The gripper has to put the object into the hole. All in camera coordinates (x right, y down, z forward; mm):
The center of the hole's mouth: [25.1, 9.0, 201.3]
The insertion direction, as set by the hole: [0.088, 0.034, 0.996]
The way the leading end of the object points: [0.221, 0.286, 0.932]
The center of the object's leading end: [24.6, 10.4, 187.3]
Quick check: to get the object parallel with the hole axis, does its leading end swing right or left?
left

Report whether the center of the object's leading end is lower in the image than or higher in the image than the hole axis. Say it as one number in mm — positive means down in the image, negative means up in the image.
1.9

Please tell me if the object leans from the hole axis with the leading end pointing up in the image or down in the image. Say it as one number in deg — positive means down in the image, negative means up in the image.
15

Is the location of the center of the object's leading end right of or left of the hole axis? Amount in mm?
right, 0.7 mm
